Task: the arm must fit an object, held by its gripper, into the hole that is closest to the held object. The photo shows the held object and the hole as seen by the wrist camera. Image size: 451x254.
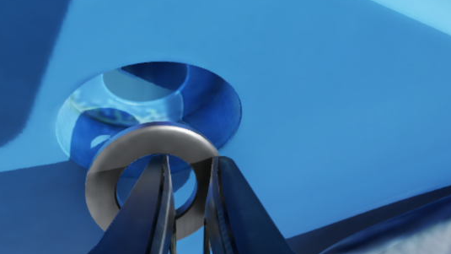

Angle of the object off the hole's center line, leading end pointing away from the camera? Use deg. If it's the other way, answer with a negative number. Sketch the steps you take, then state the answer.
If it were straight, the object would be seen about 60° from end-on
It's seen about 37° from end-on
Its tail end leans 60 - 37 = 23° towards the camera, so its leading end points away from the camera
Answer: 23
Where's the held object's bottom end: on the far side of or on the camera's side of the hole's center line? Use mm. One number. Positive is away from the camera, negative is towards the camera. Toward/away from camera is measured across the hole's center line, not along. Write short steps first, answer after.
Leading end at (156, 182), hole at (151, 126)
Gap along the axis ≈ 8.1 mm
Pushed straight in, it lands at (152, 149)
Its miss has a component of 22.8 px away from the camera
Scale that way ≈ 2.64 px/mm
Offset = 22.8 / 2.64 = 8.6 mm
Answer: 8.6
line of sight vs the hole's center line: 53°
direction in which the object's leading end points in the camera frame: [-0.15, -0.29, 0.95]
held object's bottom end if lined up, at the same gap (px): (155, 159)
